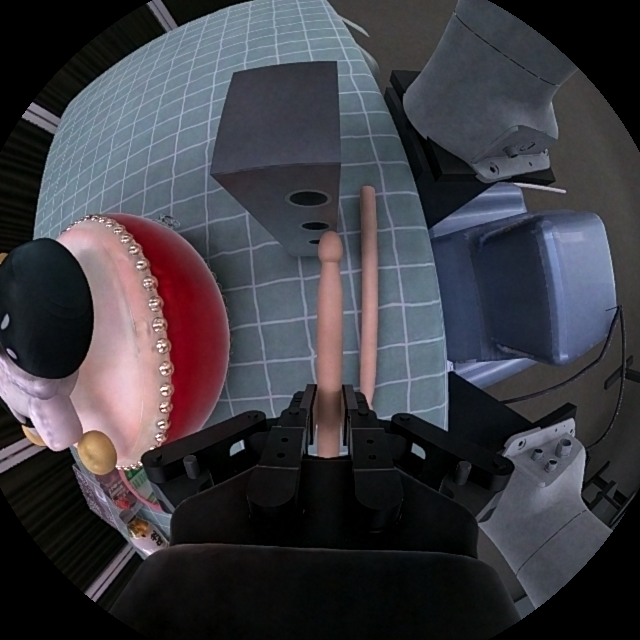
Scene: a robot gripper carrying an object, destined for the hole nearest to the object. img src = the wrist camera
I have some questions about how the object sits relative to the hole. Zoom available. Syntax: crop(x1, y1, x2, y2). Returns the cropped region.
crop(260, 190, 380, 310)
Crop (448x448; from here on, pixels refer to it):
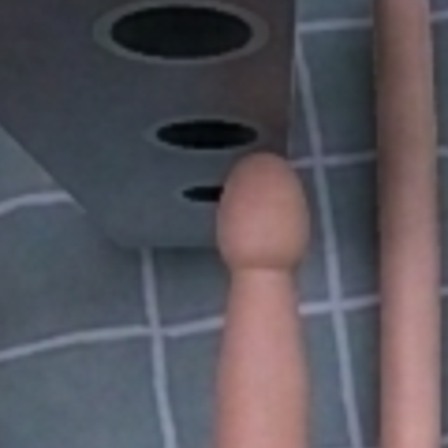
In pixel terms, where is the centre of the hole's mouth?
[207, 135]
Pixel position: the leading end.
[263, 154]
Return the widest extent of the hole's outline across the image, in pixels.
104 px
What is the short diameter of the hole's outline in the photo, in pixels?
29 px
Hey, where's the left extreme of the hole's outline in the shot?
[155, 135]
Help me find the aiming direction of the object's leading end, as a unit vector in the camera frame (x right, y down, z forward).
[0.00, -0.99, -0.12]
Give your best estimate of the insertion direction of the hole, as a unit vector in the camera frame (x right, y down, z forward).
[0.01, -1.00, -0.09]
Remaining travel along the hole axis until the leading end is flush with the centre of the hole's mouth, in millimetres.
2.4 mm
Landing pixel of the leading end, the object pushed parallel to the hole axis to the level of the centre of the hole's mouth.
[263, 139]
